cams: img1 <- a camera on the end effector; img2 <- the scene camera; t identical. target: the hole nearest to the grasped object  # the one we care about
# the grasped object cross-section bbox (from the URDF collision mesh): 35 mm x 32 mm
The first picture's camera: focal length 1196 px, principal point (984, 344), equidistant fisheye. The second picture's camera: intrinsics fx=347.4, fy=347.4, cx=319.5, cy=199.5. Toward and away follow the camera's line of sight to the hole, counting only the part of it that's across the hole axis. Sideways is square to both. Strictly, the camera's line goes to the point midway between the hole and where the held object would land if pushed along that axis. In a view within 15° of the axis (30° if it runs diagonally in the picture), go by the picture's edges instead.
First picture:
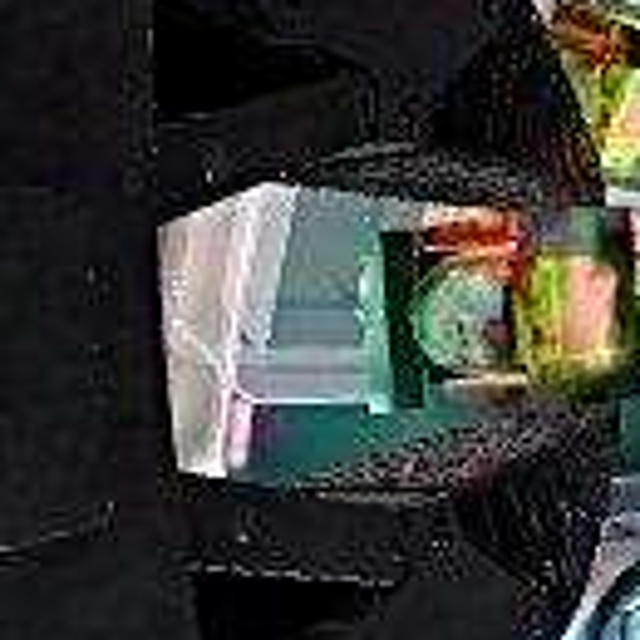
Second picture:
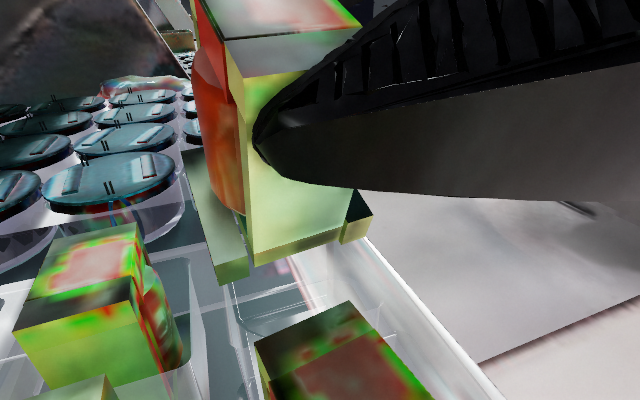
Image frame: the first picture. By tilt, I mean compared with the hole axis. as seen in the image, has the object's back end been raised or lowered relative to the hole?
it's been raised.
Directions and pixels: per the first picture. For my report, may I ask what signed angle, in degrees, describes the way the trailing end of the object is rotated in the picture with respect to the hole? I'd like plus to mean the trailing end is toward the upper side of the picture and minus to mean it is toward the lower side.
+19.8°
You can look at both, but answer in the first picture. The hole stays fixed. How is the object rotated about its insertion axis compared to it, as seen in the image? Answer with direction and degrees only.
counterclockwise 6.2 degrees
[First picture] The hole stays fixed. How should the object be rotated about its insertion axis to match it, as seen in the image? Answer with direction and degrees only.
clockwise 6.2 degrees
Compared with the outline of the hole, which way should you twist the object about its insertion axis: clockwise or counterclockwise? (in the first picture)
Twist it clockwise.
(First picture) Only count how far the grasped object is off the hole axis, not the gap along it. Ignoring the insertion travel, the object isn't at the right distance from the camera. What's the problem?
It's too far from the camera.
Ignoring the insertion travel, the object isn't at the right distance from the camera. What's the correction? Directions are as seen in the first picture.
Bring it closer to the camera.
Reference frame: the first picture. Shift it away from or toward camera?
Toward
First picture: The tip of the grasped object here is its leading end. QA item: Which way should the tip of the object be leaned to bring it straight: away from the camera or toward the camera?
The tip should be leaned 13.2° toward the camera.
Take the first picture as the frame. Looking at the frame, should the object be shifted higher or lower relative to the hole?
Lower
